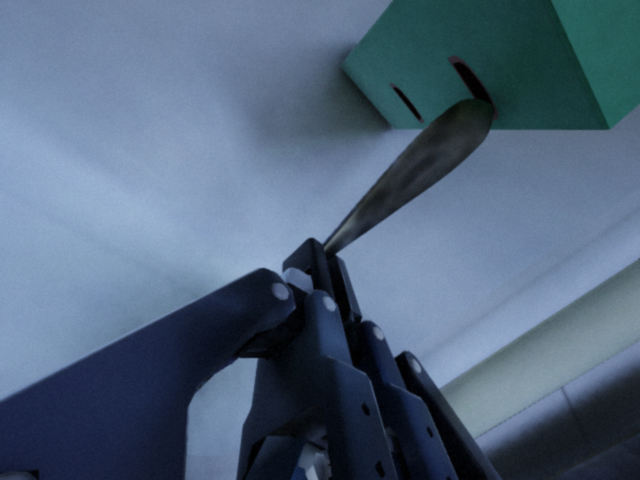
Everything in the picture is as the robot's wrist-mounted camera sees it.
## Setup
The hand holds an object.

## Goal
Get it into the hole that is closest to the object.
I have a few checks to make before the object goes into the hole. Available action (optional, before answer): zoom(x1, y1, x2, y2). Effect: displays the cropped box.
zoom(340, 10, 600, 270)
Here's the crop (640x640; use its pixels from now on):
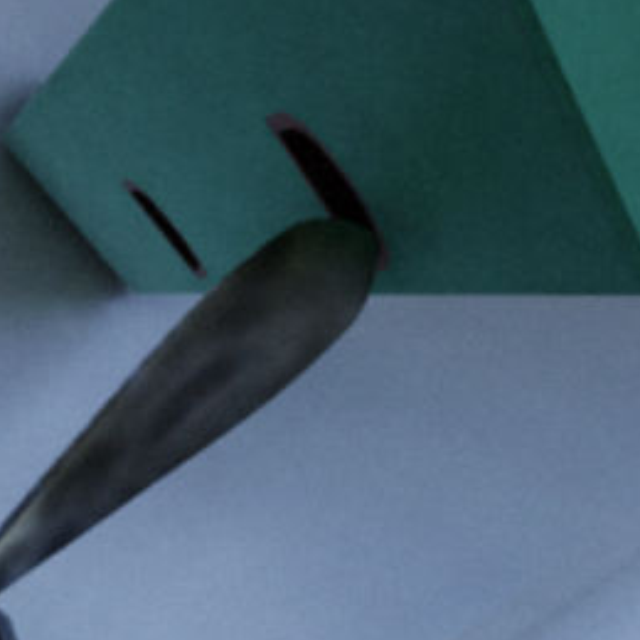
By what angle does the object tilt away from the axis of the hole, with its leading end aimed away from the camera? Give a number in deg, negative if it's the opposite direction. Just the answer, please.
-4
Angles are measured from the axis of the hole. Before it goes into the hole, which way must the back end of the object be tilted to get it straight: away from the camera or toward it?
The back end must be tilted 4° toward the camera.
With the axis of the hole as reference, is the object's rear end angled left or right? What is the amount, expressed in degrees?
5° left
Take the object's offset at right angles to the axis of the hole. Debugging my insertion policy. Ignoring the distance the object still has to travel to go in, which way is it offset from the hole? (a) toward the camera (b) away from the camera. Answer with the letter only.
a
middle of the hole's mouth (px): x=336, y=195
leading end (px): x=371, y=235
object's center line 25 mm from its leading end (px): x=230, y=358
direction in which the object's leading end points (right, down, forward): [0.71, -0.64, -0.30]
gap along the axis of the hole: 2.1 mm
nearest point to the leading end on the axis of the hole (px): x=326, y=206
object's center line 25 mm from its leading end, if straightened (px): x=241, y=365
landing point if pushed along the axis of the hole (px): x=383, y=223
